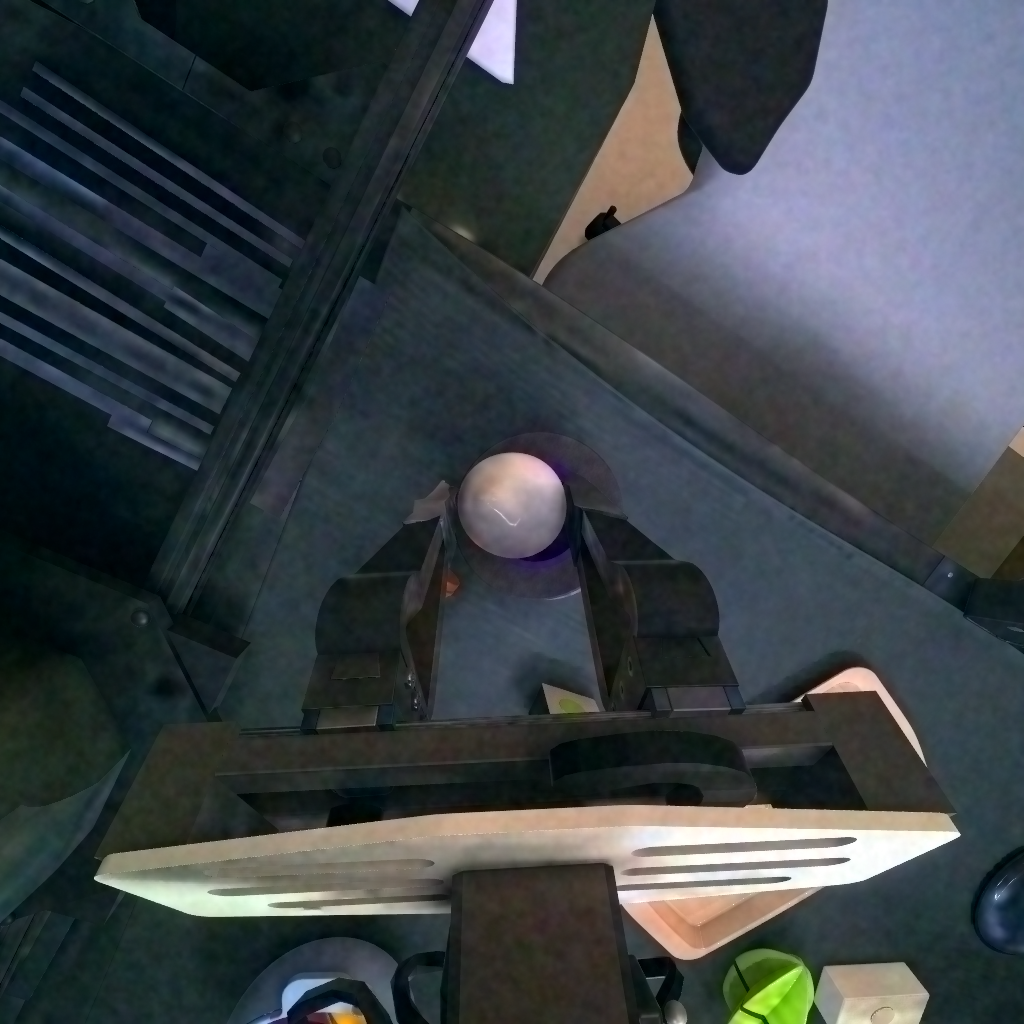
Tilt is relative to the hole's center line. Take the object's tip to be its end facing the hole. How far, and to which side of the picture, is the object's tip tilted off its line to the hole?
8° to the right
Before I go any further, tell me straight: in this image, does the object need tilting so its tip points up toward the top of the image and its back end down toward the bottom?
No
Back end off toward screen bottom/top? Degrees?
Toward screen bottom, 7°
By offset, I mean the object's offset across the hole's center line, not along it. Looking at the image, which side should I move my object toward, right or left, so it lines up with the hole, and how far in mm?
Right, 5 mm
